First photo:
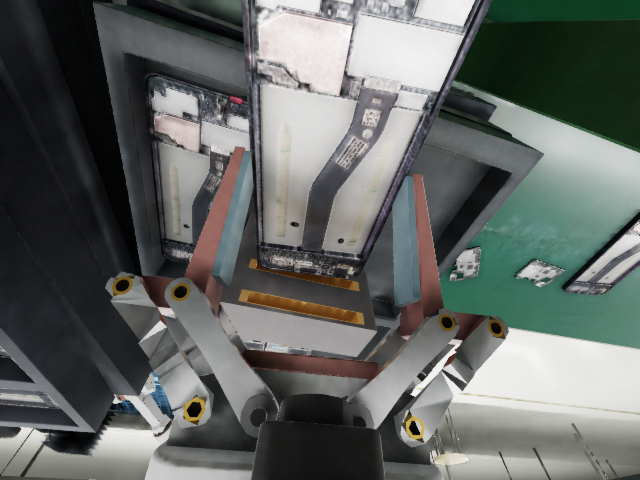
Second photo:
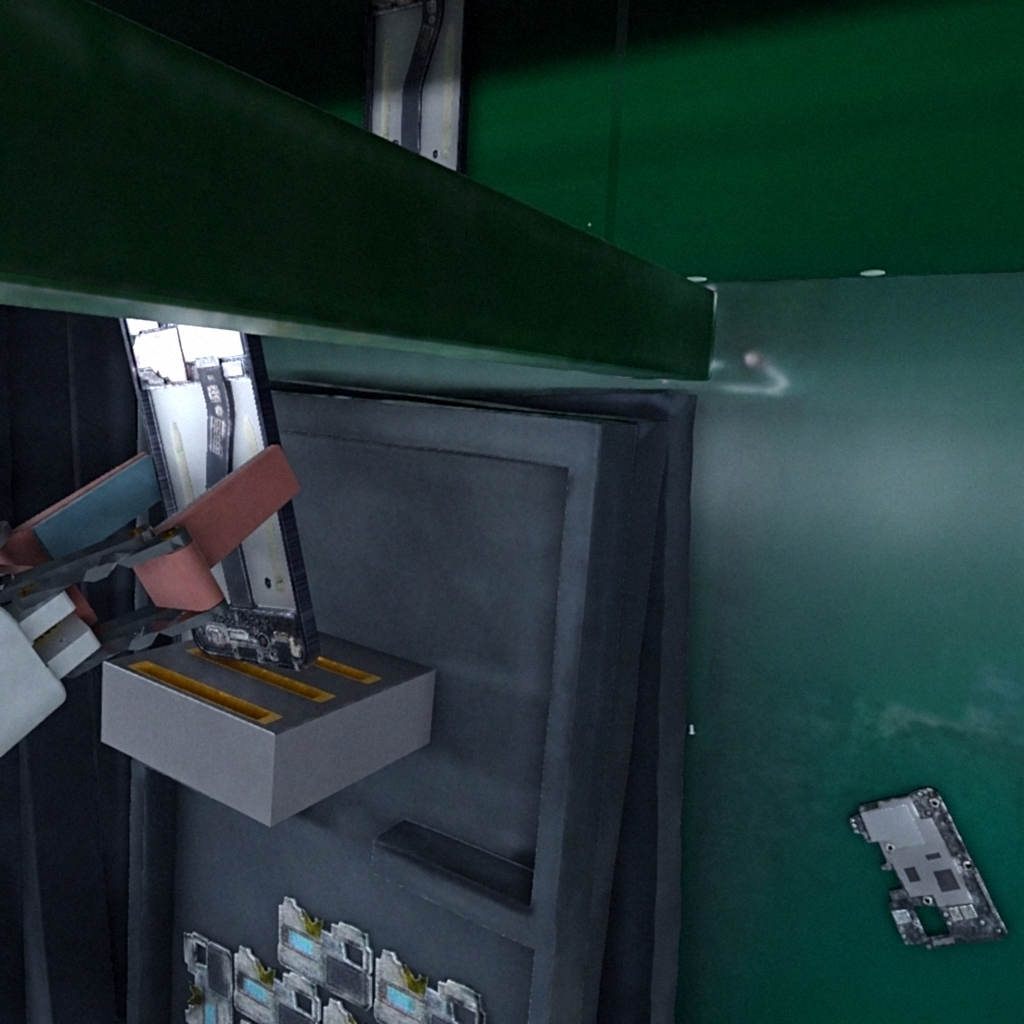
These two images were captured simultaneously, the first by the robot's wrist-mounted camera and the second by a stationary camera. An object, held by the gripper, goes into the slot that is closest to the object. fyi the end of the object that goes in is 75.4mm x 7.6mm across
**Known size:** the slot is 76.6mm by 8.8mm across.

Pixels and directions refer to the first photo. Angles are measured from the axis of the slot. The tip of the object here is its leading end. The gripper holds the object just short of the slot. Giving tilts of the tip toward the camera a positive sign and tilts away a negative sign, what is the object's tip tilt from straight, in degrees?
-12°

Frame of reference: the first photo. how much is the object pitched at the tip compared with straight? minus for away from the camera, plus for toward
-12°

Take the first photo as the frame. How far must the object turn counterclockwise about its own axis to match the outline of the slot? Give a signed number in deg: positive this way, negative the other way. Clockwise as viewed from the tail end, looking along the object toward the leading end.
0

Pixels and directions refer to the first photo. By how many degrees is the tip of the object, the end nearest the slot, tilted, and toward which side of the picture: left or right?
6° to the right

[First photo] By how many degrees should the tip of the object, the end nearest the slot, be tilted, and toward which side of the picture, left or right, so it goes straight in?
6° to the left
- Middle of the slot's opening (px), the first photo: (306, 275)
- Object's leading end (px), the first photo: (308, 270)
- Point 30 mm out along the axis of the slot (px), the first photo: (318, 246)
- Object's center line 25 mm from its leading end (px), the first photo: (312, 249)
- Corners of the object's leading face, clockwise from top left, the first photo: (265, 261), (351, 271), (351, 279), (263, 269)
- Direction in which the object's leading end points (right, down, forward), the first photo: [-0.15, 0.65, 0.75]
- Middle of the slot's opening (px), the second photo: (256, 672)
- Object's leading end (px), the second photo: (257, 660)
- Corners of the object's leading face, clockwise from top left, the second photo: (202, 655), (215, 649), (316, 665), (303, 672)
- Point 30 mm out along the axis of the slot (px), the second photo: (259, 607)
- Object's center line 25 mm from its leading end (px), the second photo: (246, 607)
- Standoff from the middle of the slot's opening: 5.6 mm
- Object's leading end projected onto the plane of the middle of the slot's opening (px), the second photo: (256, 672)
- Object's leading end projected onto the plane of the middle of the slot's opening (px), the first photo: (306, 275)
